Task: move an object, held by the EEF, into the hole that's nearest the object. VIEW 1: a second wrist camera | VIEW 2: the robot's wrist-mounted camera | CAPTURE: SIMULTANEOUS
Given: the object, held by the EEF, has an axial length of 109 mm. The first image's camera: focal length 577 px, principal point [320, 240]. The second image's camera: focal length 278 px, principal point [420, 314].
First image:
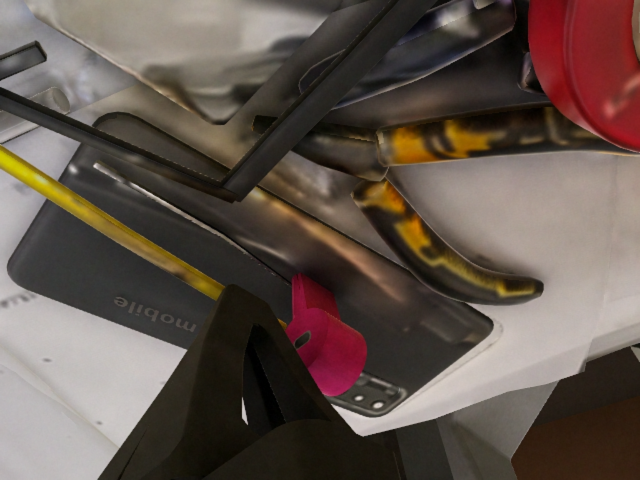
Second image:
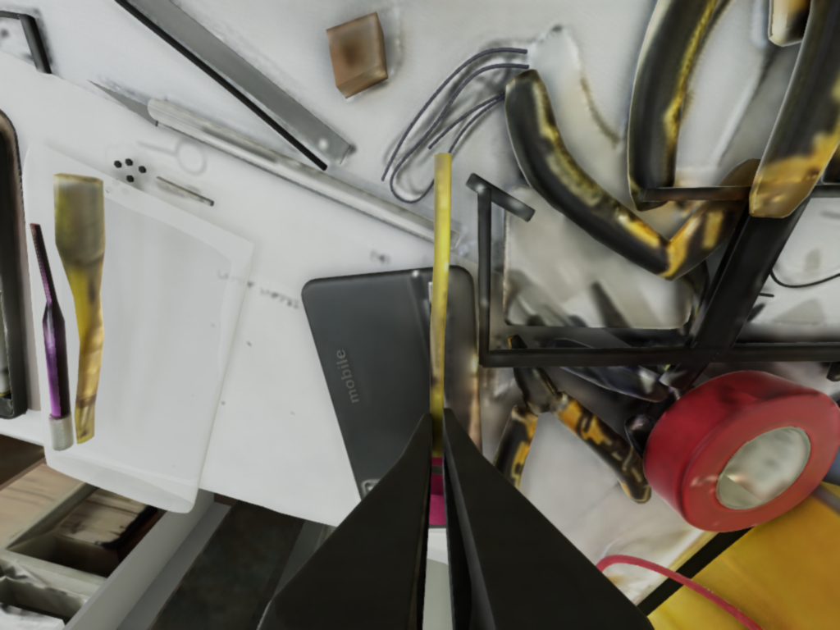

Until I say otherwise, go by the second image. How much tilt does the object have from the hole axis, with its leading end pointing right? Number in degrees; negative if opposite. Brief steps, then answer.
Leading end at [436, 455]
50 mm back along its center line: [439, 342]
If it were straight, that would be at [439, 346]
The difference has a component of 0.6 px left
At about 2.9 px/mm, that's 0.6 / 2.9 = 0.2 mm
Its back end leans asin(0.2 / 50) = 0° that way
So: 0
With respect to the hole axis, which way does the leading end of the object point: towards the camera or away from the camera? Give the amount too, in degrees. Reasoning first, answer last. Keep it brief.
If it were straight, the object would be seen about 42° from end-on
It's seen about 45° from end-on
Its back end leans 45 - 42 = 3° away from the camera, so its leading end points towards the camera
So: 3° towards
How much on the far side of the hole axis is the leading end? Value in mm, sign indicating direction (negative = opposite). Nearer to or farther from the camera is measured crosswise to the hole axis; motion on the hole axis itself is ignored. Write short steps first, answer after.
The second image: leading end at [436, 455], hole at [437, 469]
The first image: leading end at [281, 330], hole at [302, 340]
Let g be the gap along the axis, d the offset away from the second image's camera, and s the offset to the right in the second image
s ≈ -0.3 mm
In the second image it looks 5.0 mm out along the axis: 0.63 g + 0.77 d = 5.0
In the first image it looks 0.3 mm across the axis (down is positive): -0.63 d - 0.77 s = 0.3
Solving: g = 8.1 mm, d = -0.1 mm
So: -0.1
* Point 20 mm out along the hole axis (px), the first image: [252, 312]
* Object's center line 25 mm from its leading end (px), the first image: [215, 288]
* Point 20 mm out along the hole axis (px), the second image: [438, 432]
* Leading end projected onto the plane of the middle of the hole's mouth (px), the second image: [436, 470]
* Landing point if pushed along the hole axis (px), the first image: [301, 341]
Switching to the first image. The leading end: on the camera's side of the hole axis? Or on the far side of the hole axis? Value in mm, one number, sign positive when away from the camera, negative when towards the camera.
0.0
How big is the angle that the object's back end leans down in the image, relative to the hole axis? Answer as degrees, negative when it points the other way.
-2
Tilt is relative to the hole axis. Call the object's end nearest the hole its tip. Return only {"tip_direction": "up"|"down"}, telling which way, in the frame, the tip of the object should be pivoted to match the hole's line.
{"tip_direction": "up"}
